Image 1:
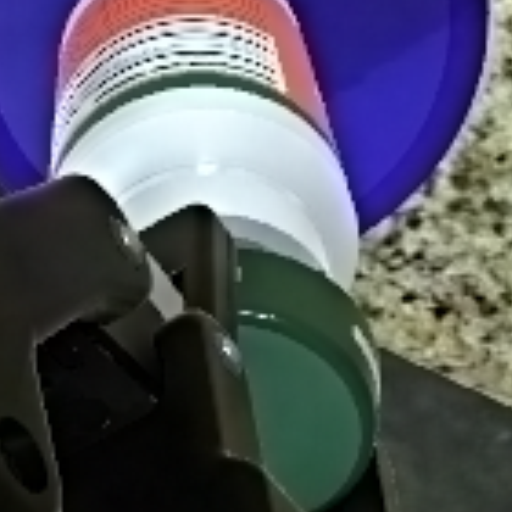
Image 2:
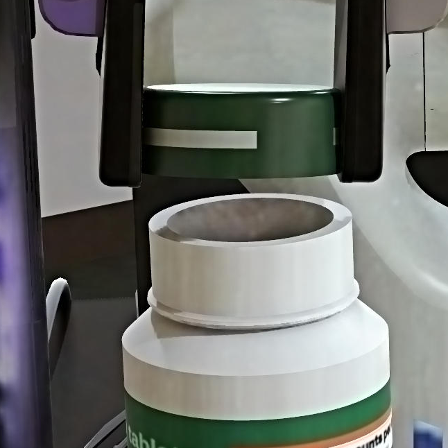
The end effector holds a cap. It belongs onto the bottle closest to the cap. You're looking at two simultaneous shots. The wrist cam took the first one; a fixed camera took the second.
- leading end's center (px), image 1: (242, 364)
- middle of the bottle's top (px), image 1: (211, 327)
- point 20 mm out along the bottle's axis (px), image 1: (219, 406)
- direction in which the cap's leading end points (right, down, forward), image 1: [0.09, -0.54, 0.84]
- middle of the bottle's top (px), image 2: (250, 219)
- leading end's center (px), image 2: (239, 170)
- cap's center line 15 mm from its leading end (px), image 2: (239, 88)
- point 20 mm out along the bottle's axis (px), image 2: (245, 113)
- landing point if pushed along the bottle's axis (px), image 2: (241, 224)
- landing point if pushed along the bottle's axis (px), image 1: (237, 325)

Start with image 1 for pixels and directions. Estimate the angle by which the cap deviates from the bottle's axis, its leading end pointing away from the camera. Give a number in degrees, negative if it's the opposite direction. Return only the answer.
-1

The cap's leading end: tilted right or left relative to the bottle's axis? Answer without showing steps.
right

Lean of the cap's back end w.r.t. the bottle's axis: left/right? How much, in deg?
left, 10°
